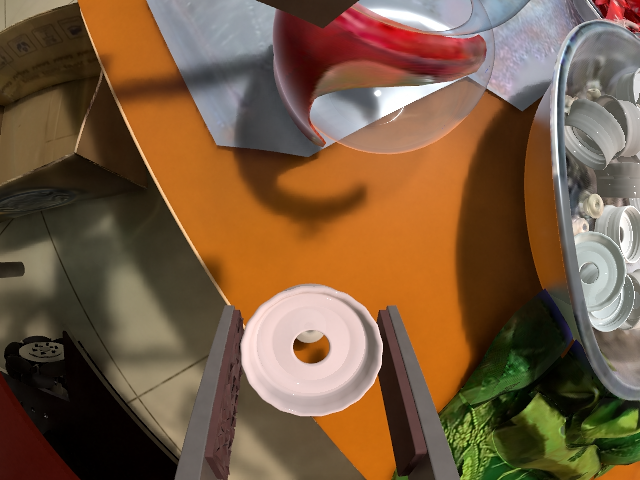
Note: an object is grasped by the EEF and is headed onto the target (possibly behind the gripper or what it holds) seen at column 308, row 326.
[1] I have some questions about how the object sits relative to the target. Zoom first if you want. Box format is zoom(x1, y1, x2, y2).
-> zoom(220, 230, 390, 400)
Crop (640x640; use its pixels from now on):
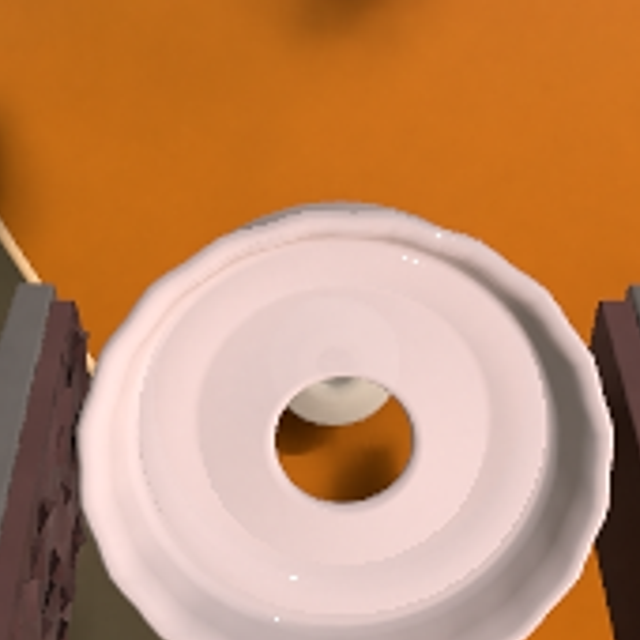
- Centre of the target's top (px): [334, 363]
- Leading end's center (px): [339, 396]
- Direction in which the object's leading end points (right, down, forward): [-0.05, -0.02, 1.00]
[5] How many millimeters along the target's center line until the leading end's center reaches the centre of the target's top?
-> Can't tell exactly when looking along the axis: roughly 20 to 37 mm. A side view would settle it.
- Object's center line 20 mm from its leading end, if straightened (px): [344, 455]
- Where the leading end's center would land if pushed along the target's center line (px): [335, 339]
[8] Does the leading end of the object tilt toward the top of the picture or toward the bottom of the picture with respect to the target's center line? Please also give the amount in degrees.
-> Up, 3°
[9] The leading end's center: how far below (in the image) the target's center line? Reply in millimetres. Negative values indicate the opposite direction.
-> -3.3
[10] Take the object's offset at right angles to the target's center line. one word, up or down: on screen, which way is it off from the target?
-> up
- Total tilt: 3°
